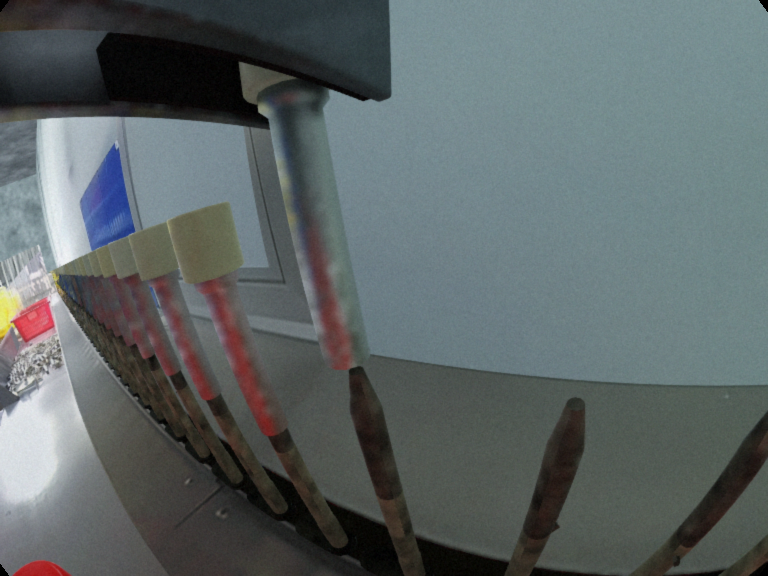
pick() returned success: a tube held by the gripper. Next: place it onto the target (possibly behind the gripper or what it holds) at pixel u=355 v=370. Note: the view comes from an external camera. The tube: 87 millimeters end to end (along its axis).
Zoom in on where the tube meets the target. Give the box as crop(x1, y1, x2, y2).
crop(260, 240, 420, 400)
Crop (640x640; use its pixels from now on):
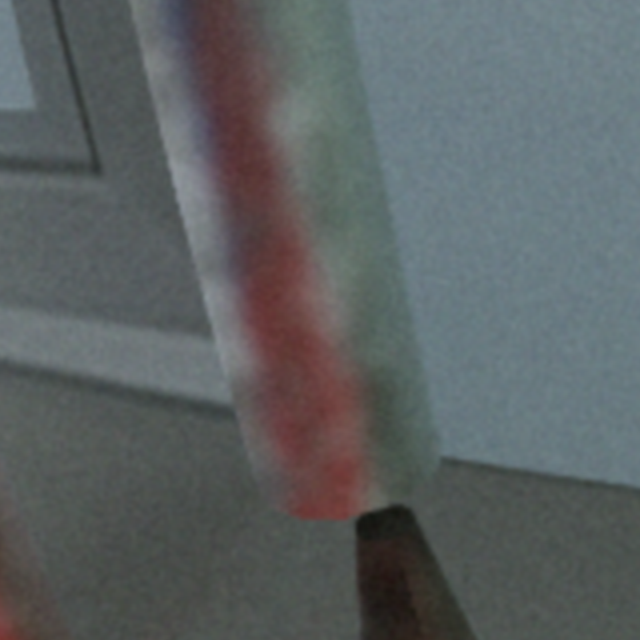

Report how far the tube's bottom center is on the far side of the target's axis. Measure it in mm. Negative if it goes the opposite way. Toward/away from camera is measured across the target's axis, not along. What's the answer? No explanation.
5

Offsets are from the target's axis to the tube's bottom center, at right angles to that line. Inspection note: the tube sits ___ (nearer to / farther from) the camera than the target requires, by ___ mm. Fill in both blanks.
Farther from, 5 mm
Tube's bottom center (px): (349, 466)
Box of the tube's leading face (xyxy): [260, 418, 440, 519]
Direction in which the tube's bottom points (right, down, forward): [0.16, 0.93, 0.33]
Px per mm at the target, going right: 16.1
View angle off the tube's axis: 60°
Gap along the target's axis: 2 mm
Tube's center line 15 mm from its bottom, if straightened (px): (297, 255)
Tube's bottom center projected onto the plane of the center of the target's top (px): (355, 488)
